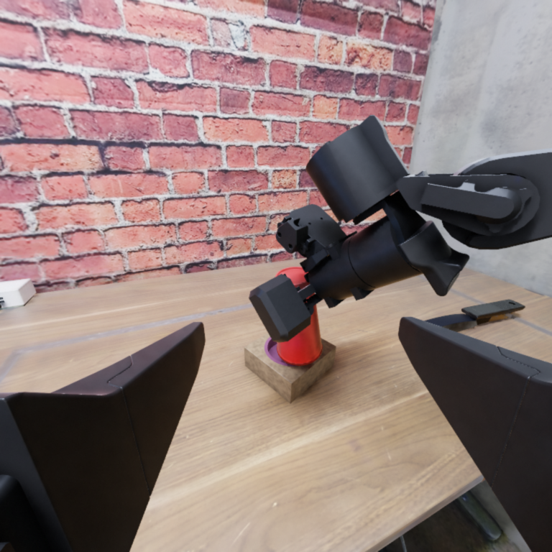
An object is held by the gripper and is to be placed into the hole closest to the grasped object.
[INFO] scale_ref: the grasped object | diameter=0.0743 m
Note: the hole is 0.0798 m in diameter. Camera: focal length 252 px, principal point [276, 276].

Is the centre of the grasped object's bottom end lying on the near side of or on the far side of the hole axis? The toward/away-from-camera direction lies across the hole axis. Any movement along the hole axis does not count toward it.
near side
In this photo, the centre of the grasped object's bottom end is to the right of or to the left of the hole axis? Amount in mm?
15.1 mm right
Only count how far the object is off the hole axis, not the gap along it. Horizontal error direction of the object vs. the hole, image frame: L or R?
R
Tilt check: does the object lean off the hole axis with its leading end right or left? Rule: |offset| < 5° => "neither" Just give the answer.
right
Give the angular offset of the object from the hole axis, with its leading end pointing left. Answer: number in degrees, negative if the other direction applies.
-6.4
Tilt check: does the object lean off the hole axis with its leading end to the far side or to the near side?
far side
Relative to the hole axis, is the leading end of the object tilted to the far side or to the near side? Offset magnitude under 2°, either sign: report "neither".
far side
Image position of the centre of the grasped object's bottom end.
[299, 347]
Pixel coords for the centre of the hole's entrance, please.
[290, 347]
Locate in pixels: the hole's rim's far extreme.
[291, 333]
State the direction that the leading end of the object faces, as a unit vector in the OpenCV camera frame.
[0.11, 0.87, 0.49]
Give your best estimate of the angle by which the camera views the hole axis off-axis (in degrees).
50.3
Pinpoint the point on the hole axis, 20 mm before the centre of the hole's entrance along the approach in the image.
[290, 337]
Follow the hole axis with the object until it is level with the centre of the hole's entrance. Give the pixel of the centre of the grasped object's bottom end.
[299, 354]
